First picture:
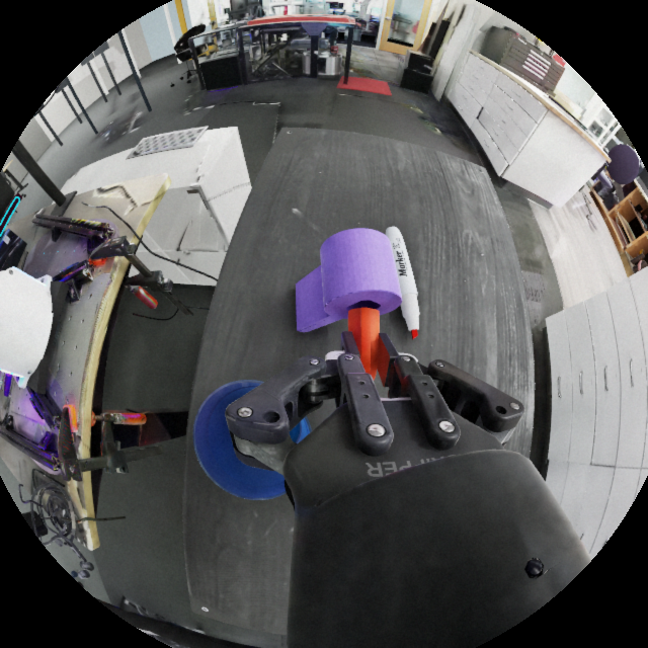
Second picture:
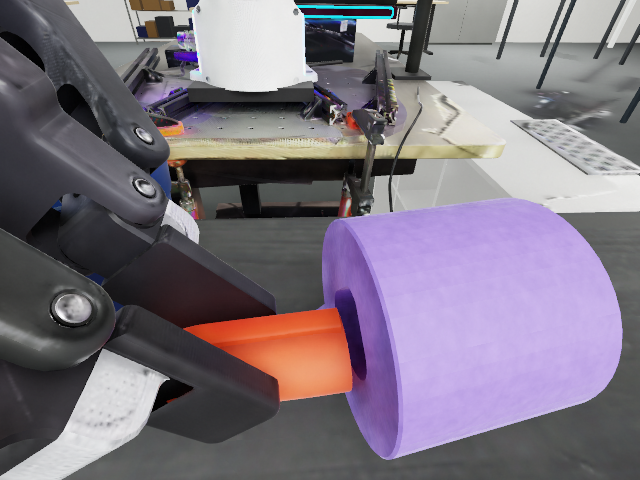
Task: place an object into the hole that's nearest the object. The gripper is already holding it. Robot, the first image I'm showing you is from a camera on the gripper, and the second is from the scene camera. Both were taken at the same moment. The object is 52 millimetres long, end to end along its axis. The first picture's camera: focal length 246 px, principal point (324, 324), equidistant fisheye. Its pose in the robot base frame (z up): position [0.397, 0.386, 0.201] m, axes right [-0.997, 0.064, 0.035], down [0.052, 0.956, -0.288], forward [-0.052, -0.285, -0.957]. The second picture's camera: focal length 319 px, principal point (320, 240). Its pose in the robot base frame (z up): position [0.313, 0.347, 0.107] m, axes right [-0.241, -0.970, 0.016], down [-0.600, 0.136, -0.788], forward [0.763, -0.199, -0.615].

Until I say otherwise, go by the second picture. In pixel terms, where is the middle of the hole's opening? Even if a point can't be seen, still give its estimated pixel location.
(348, 329)
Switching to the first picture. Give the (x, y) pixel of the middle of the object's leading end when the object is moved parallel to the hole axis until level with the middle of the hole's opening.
(363, 309)
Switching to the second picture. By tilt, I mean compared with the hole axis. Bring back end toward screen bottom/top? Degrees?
Toward screen bottom, 4°
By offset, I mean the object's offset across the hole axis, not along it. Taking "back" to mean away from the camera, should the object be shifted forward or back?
forward
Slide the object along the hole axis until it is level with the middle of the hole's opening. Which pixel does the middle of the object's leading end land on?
(348, 343)
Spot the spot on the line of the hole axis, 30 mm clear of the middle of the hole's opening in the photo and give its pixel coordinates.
(226, 354)
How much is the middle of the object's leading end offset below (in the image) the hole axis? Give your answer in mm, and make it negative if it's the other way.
3.3
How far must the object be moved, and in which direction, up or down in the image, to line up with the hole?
3.3 mm up
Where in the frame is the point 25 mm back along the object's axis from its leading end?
(245, 358)
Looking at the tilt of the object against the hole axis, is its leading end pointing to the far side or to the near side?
near side
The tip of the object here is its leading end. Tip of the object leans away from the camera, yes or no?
No
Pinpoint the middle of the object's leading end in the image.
(342, 344)
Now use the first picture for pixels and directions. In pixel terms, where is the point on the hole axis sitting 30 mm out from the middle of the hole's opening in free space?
(368, 348)
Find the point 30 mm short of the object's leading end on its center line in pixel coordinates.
(363, 352)
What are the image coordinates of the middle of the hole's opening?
(363, 306)
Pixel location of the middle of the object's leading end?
(363, 311)
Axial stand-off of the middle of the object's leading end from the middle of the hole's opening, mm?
1.5 mm
